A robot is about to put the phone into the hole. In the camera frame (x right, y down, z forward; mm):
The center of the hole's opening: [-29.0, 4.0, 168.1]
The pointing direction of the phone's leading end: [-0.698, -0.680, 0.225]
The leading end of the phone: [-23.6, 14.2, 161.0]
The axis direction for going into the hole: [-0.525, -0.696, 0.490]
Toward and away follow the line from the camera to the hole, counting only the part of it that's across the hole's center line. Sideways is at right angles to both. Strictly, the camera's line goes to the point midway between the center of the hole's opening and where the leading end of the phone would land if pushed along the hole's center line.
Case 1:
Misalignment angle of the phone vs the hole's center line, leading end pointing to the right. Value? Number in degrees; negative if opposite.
-11

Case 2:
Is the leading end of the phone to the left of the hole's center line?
Yes

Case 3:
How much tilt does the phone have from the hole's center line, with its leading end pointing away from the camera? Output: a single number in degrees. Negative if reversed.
-14
